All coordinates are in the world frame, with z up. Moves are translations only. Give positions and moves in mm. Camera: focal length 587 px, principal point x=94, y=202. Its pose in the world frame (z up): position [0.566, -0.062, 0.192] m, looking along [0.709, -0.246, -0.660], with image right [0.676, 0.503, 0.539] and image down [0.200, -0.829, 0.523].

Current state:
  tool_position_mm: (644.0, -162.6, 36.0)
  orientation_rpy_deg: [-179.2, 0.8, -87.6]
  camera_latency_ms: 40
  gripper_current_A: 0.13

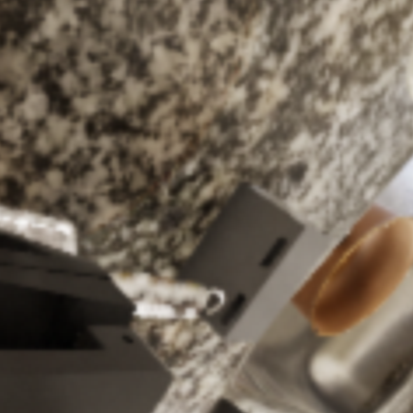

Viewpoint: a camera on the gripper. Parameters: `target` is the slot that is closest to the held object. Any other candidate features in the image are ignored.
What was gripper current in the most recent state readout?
0.13 A
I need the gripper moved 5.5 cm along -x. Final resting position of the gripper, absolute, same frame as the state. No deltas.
(589.0, -162.6, 36.0)
